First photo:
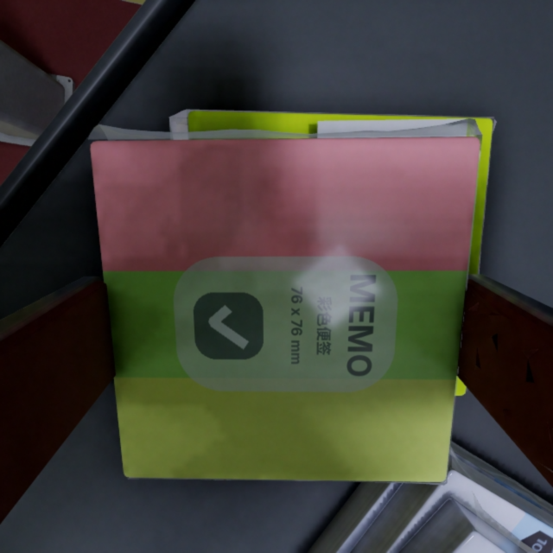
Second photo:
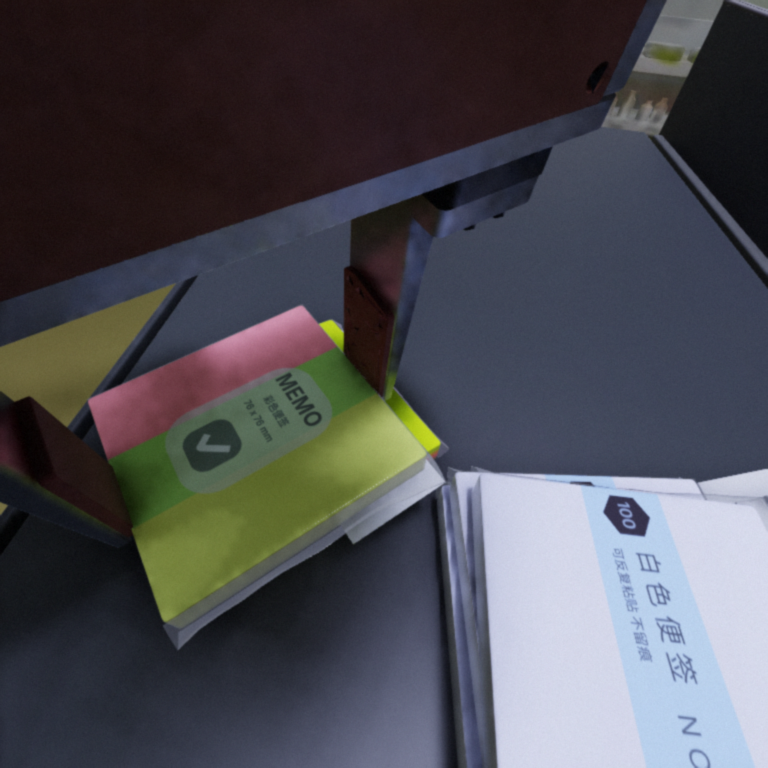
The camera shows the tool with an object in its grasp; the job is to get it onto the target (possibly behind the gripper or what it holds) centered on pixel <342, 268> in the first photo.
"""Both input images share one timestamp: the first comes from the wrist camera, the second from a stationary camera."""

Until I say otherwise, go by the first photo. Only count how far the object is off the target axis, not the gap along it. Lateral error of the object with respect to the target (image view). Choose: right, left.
Left

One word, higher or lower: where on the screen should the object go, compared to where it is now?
higher

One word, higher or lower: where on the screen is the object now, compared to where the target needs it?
lower

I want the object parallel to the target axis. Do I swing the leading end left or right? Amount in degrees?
7 deg left

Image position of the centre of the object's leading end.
[285, 315]

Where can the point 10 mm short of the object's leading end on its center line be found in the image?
[285, 329]

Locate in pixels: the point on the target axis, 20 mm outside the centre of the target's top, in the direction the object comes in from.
[369, 282]

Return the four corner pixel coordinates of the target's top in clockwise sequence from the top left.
[182, 107], [498, 114], [469, 397], [197, 411]

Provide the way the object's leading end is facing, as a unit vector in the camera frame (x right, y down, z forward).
[0.03, -0.18, 0.98]

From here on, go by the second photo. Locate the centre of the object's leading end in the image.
[260, 442]

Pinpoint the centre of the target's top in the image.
[291, 413]

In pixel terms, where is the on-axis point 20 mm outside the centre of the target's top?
[287, 375]

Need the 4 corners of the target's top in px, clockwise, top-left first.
[144, 384], [332, 317], [445, 442], [226, 567]

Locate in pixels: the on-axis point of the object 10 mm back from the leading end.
[252, 425]

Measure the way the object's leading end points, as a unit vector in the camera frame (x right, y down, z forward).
[0.01, 0.61, 0.79]

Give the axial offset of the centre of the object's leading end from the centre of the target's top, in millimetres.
6

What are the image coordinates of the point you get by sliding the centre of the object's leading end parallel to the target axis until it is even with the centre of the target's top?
[262, 453]

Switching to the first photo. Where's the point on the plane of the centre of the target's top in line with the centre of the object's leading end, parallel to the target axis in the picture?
[282, 308]

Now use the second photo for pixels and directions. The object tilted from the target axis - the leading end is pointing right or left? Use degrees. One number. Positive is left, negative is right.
-6

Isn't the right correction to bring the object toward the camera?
No
